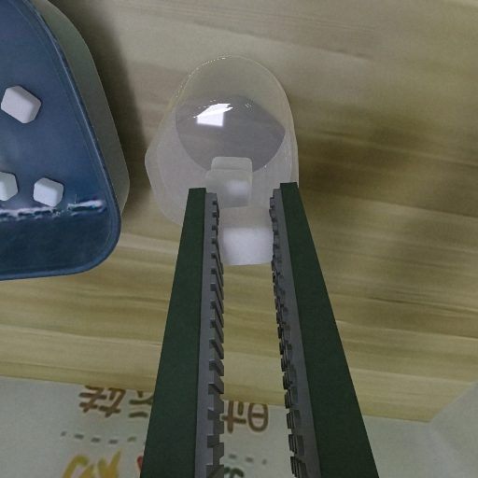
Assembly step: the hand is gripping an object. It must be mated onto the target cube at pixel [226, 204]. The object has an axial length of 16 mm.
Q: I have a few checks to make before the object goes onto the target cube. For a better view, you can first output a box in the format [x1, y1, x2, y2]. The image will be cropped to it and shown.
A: [180, 150, 310, 280]
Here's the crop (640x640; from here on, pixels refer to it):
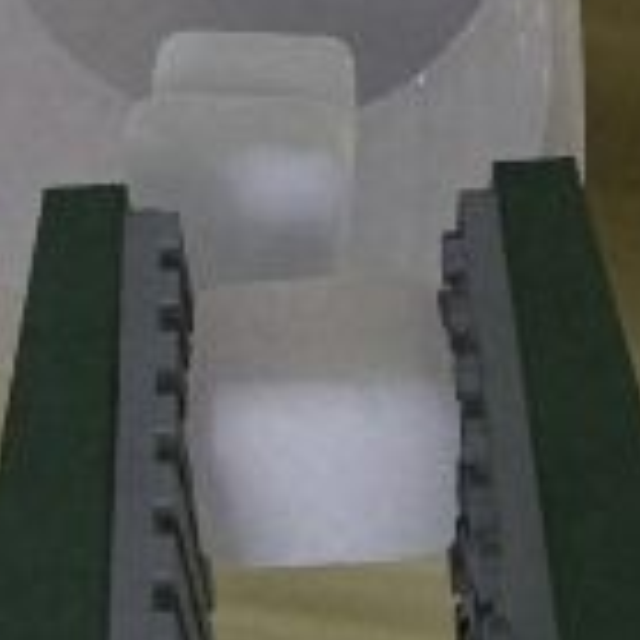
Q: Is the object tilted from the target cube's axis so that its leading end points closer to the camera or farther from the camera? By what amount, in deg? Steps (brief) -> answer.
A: Leading end at (318, 349)
10 mm back along its center line: (322, 433)
If it were straight, that would be at (318, 436)
The difference has a component of 2.6 px closer to the camera
At about 13.61 px/mm, that's 2.6 / 13.61 = 0.2 mm
Its back end leans asin(0.2 / 10) = 1° that way, so its leading end points farther from the camera
Answer: 1° farther
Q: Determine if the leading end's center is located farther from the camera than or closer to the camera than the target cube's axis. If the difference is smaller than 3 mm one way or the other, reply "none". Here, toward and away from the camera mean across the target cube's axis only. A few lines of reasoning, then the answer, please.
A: Leading end at (318, 349), target cube at (230, 265)
Gap along the axis ≈ 8.3 mm
Pushed straight on, it lands at (318, 288)
Its miss has a component of 17.9 px farther from the camera
Scale that way ≈ 12.54 px/mm
Offset = 17.9 / 12.54 = 1.4 mm
Answer: none
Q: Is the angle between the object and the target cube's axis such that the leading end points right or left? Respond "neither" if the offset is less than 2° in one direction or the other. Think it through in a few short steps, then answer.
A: Leading end at (318, 349)
10 mm back along its center line: (322, 433)
If it were straight, that would be at (318, 436)
The difference has a component of 3.5 px right
At about 16.55 px/mm, that's 3.5 / 16.55 = 0.2 mm
Its back end leans asin(0.2 / 10) = 1° that way, so its leading end points left
Answer: neither
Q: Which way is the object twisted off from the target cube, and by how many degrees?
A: Counterclockwise, 7°
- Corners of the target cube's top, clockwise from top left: (121, 161), (344, 171), (330, 362), (126, 353)
